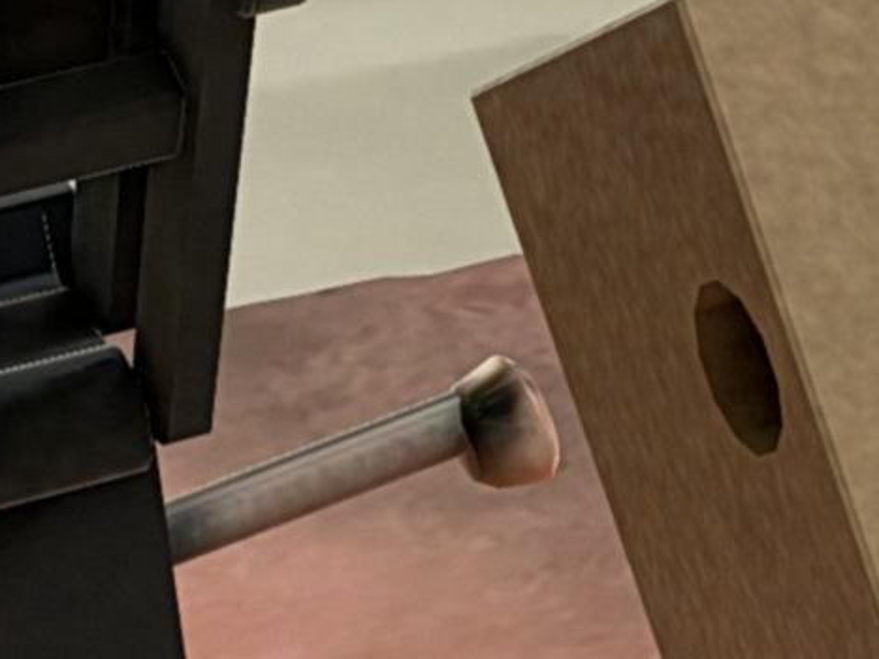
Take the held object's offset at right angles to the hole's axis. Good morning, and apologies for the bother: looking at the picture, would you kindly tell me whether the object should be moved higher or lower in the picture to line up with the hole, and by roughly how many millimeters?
Lower, by 2 mm

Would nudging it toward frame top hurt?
Yes

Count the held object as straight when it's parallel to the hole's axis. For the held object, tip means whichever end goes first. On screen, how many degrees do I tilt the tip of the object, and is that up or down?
2.2°, down

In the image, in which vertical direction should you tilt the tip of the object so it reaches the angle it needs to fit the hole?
Down

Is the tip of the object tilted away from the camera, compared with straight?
No

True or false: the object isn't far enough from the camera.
True

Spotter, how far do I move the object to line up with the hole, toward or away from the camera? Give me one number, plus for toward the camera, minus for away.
-8 mm
